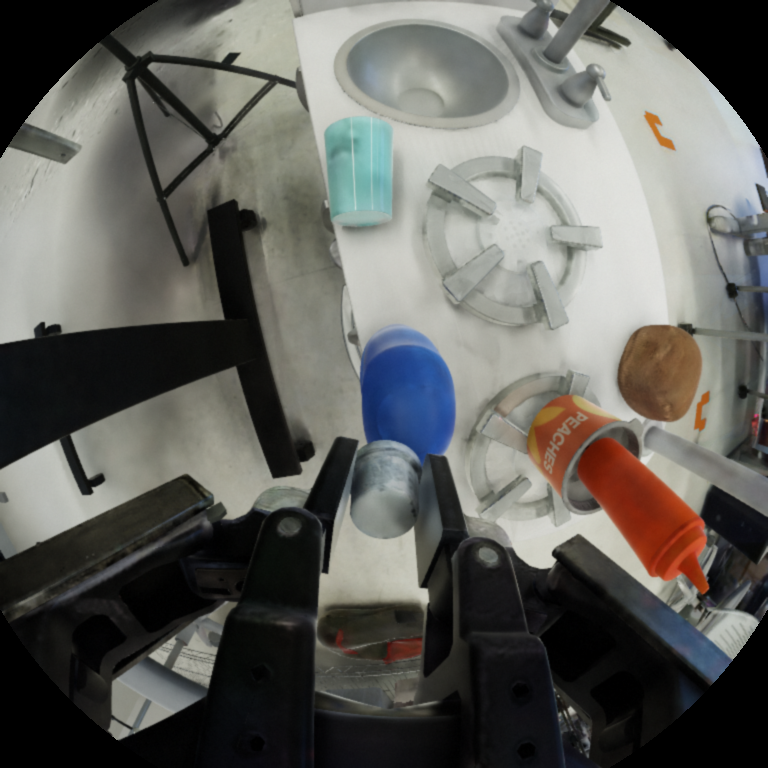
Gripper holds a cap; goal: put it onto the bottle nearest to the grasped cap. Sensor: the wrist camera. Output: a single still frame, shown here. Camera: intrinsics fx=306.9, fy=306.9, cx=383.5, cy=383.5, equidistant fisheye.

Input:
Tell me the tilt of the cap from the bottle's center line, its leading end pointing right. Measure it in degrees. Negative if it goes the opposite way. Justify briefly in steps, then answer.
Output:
Leading end at (385, 472)
20 mm back along its center line: (384, 506)
If it were straight, that would be at (386, 504)
The difference has a component of 2.4 px left
At about 3.47 px/mm, that's 2.4 / 3.47 = 0.7 mm
Its rear end leans asin(0.7 / 20) = 2° that way, so its leading end points right
Final answer: 2
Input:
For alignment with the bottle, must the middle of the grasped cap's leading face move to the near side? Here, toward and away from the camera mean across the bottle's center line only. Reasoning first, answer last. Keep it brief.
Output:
Leading end at (385, 472), bottle at (413, 435)
Gap along the axis ≈ 9.9 mm
Pushed straight on, it lands at (384, 460)
Its miss has a component of 20.2 px to the far side
Scale that way ≈ 2.45 px/mm
Offset = 20.2 / 2.45 = 8.2 mm
Final answer: yes
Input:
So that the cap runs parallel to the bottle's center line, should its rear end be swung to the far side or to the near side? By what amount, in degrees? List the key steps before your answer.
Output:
Leading end at (385, 472)
20 mm back along its center line: (384, 506)
If it were straight, that would be at (386, 504)
The difference has a component of 1.6 px to the far side
At about 2.81 px/mm, that's 1.6 / 2.81 = 0.6 mm
Its rear end leans asin(0.6 / 20) = 2° that way, so its leading end points to the near side
Final answer: near side, 2°
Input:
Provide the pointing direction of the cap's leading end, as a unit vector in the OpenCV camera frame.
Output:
[0.02, -0.23, 0.97]
